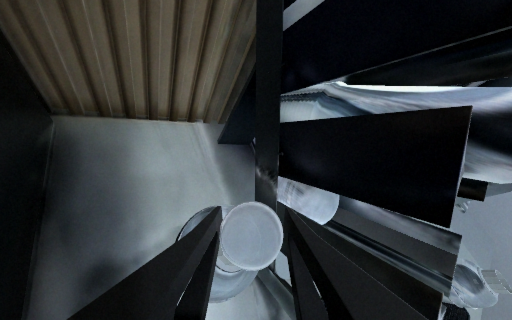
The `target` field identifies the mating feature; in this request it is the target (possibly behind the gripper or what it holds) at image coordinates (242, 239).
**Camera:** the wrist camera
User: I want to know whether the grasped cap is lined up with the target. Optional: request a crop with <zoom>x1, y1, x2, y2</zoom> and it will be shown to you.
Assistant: <zoom>180, 190, 280, 290</zoom>
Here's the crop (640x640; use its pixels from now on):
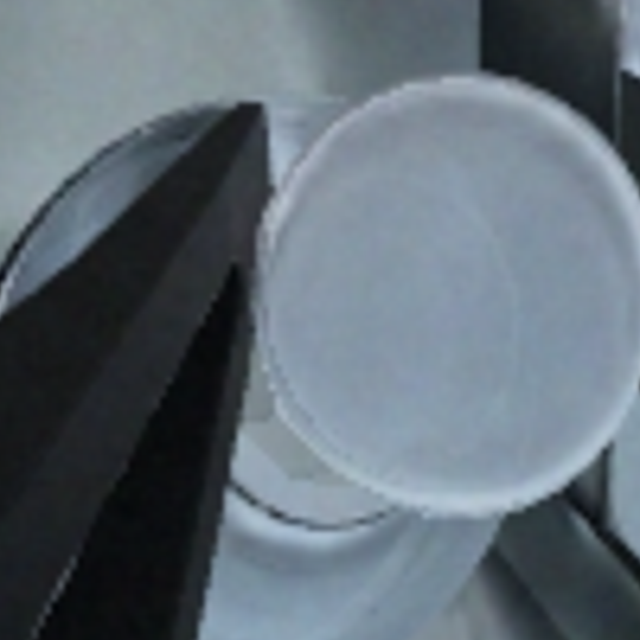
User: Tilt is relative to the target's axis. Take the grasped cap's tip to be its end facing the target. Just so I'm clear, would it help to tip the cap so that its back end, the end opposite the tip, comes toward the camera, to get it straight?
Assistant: No
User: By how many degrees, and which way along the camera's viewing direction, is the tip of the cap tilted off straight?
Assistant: 24.5° away from the camera
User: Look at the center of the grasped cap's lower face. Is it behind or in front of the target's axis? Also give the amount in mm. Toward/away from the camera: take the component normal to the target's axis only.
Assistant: 0 mm
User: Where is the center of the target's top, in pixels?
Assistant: (397, 315)
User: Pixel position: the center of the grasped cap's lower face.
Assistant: (463, 290)
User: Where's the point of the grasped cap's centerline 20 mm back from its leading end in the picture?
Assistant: (468, 267)
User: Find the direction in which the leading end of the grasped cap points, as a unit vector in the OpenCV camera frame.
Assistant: [-0.04, 0.50, 0.86]
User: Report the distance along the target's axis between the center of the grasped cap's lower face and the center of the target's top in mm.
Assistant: 20 mm
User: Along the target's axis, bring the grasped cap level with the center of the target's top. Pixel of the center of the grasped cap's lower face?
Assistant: (393, 316)
